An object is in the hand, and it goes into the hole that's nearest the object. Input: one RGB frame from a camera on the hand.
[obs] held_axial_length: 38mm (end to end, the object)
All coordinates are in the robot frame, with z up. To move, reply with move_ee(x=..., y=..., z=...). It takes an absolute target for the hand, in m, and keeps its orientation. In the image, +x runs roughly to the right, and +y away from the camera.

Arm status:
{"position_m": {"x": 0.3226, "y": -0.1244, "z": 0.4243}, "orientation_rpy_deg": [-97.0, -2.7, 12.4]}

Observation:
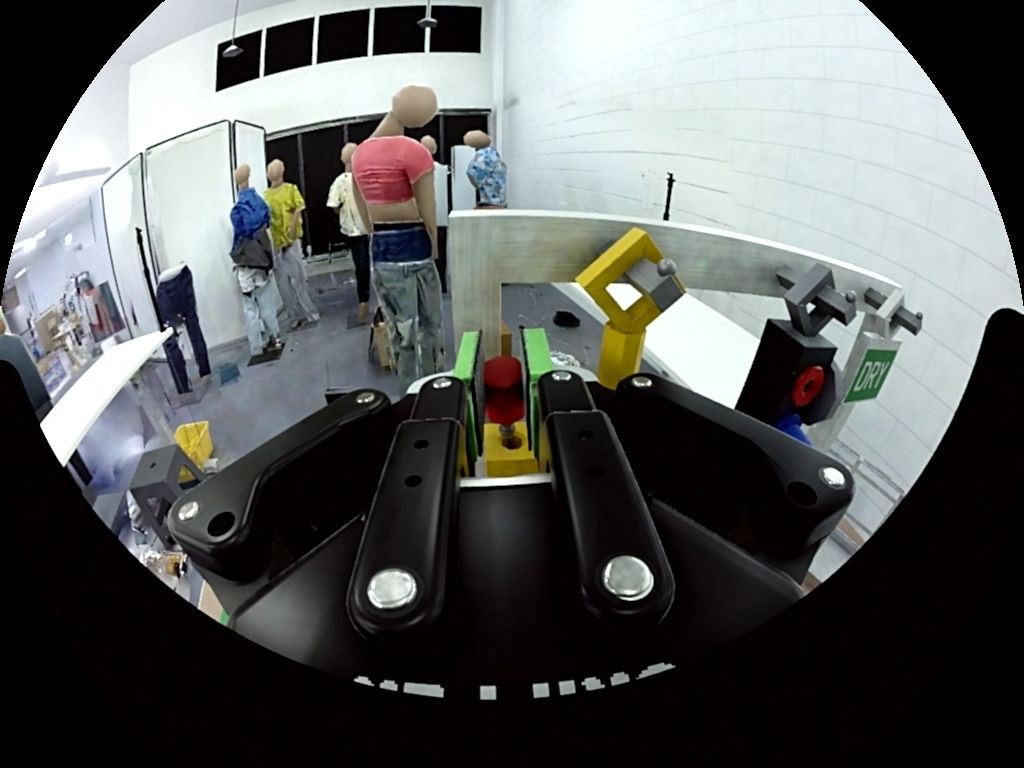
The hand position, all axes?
{"x": 0.3226, "y": -0.1244, "z": 0.4243}

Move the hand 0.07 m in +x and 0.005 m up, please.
move_ee(x=0.3926, y=-0.1244, z=0.4293)

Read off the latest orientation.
[-97.0, -2.7, 12.4]
